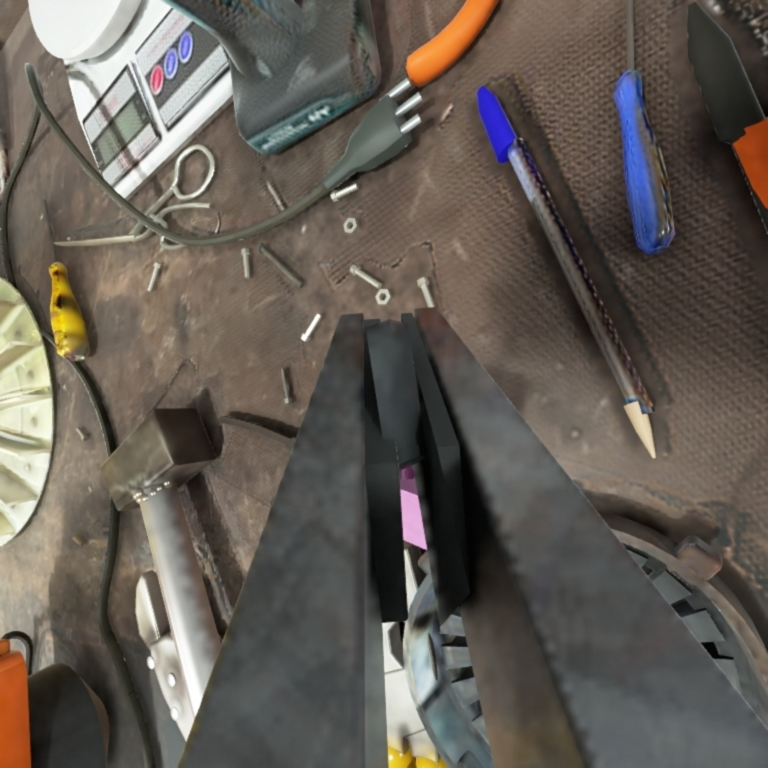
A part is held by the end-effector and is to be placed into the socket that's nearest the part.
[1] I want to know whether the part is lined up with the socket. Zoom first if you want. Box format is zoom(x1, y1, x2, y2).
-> zoom(340, 360, 490, 510)
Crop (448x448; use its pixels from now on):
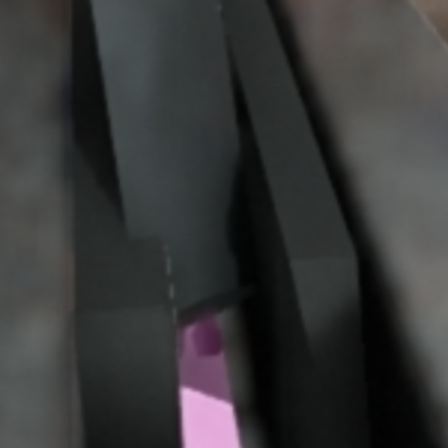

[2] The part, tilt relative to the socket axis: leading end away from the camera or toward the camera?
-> away

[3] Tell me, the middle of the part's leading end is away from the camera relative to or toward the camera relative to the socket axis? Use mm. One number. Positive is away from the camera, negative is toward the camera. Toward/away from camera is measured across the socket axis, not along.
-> -2.7

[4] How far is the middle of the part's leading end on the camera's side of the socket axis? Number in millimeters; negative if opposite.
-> 2.7
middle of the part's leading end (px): (178, 350)
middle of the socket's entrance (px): (213, 332)
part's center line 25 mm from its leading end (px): (169, 258)
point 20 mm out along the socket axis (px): (203, 170)
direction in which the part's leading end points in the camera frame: [0.06, 0.48, 0.88]
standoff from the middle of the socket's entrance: 1.0 mm
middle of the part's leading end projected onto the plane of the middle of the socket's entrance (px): (179, 358)
